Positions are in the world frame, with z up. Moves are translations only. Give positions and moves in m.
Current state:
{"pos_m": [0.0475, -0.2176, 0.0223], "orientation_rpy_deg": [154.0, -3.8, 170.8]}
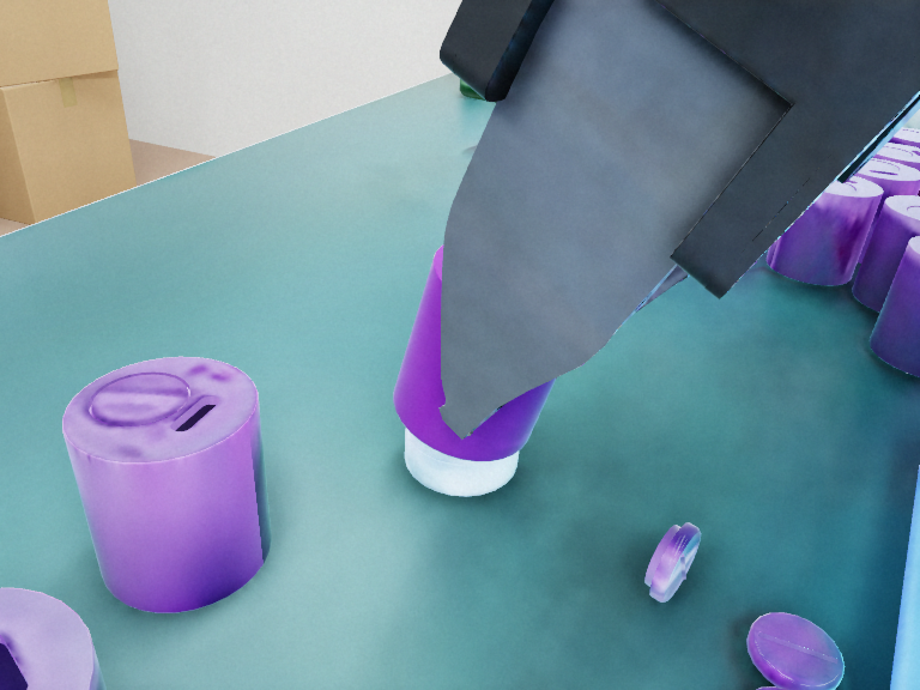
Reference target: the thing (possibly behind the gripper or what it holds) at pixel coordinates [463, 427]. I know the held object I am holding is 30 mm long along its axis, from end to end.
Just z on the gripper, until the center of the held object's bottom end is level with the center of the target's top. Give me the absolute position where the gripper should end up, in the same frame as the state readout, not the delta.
[0.0475, -0.2176, 0.0163]

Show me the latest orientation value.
[154.0, -3.8, 170.8]
